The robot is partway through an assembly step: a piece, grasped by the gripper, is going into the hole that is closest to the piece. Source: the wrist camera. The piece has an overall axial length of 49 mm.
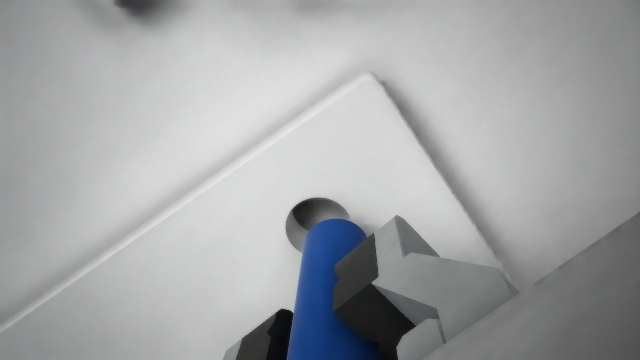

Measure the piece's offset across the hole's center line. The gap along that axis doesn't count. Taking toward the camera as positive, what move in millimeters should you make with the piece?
1 mm
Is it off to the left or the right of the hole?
right
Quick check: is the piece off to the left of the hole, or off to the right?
It's off to the right.
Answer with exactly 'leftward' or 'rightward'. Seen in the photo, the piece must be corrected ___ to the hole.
leftward
